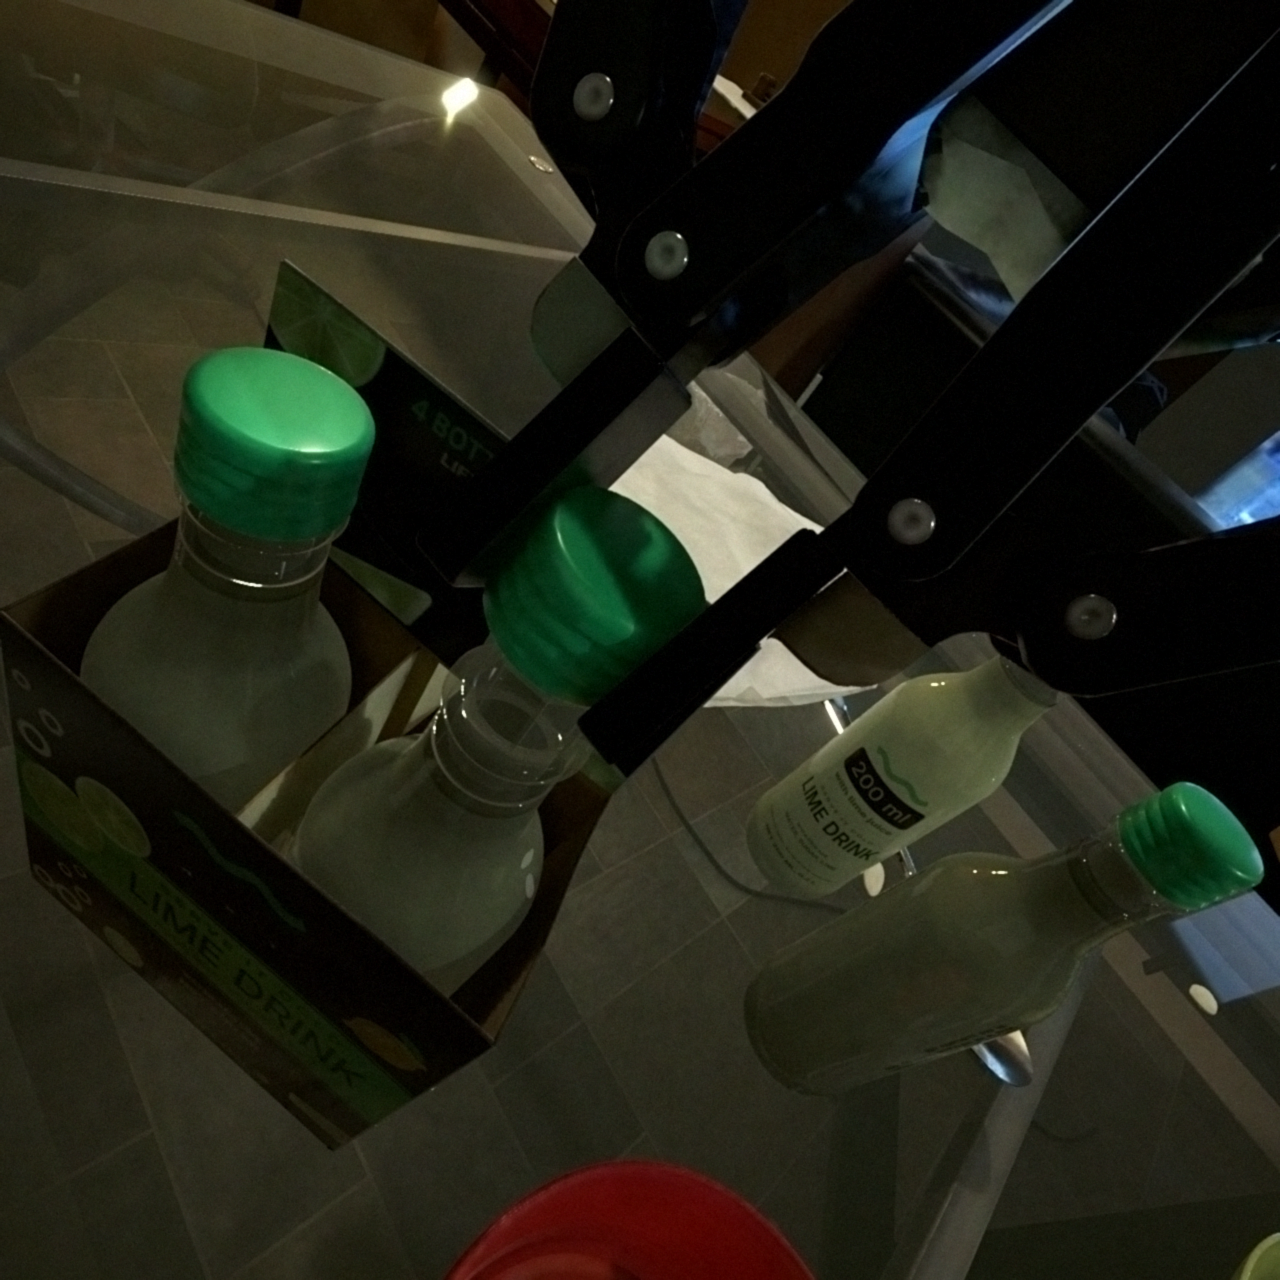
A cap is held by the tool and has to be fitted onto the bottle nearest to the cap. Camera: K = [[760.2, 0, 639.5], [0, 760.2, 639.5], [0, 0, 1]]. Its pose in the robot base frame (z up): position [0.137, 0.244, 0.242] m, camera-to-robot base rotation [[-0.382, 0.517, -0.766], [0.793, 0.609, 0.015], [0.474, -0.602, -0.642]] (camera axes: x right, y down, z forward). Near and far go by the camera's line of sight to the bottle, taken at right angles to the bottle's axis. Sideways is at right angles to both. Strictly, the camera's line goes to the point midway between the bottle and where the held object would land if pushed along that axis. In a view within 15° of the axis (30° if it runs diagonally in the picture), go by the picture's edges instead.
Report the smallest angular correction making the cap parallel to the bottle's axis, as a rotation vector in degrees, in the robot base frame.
[6, 3, 0]
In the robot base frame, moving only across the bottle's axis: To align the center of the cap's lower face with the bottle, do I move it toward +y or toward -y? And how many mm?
1.5 mm +y
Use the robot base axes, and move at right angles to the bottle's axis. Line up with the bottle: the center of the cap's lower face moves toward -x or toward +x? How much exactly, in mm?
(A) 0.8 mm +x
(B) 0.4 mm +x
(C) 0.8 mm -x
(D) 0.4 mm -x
C
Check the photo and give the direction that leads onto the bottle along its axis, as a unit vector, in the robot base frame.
[0.00, 0.00, -1.00]
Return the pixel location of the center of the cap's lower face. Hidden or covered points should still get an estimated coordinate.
[564, 630]
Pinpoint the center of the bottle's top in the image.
[563, 651]
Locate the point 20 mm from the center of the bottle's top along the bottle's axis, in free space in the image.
[627, 558]
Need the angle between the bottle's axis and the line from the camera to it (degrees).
46
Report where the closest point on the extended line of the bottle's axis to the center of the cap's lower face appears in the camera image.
[575, 634]
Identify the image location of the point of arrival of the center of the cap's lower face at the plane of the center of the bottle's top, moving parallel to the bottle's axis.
[552, 647]
